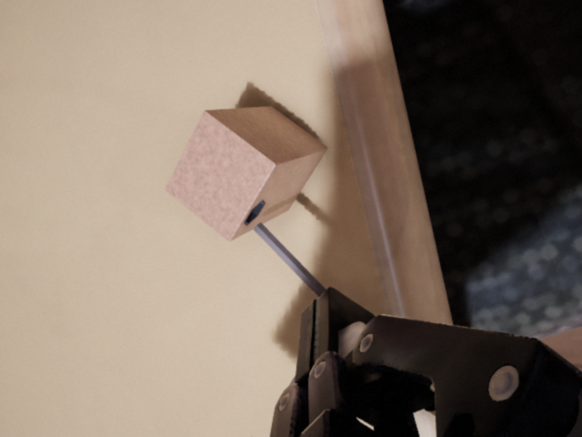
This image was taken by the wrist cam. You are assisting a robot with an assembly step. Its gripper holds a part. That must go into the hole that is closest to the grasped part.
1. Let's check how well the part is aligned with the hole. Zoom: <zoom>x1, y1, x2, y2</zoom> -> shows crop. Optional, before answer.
<zoom>220, 170, 340, 290</zoom>
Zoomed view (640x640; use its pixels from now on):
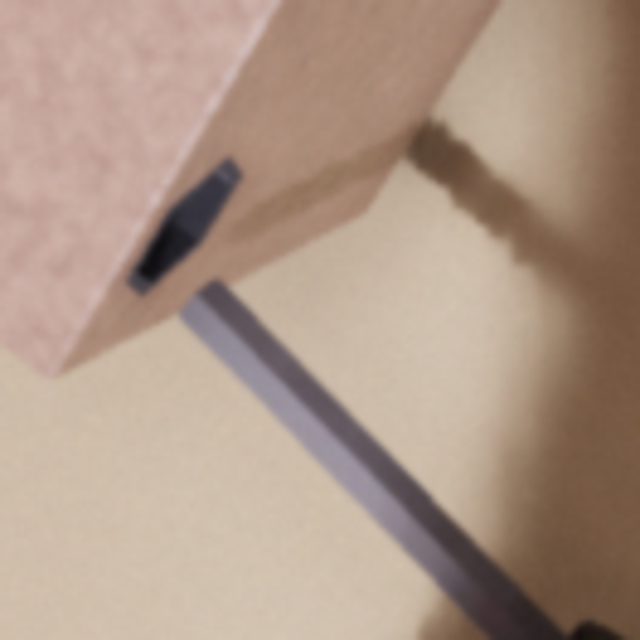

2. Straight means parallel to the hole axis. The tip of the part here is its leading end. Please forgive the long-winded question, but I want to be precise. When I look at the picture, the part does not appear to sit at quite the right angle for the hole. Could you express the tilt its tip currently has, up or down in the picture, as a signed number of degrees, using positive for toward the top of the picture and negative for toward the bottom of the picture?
+8°

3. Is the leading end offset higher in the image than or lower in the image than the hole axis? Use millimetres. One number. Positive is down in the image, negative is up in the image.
3

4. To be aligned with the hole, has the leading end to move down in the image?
No

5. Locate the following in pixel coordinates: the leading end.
(199, 298)

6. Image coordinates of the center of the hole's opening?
(185, 227)

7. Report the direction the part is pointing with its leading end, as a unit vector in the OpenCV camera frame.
[-0.69, -0.70, 0.20]

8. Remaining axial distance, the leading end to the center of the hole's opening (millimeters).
4 mm

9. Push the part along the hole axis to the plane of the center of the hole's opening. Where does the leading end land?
(159, 267)

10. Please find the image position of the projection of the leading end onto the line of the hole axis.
(225, 258)

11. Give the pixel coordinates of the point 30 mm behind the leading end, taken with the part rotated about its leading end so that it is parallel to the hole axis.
(539, 566)

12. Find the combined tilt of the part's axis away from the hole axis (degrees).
8 deg
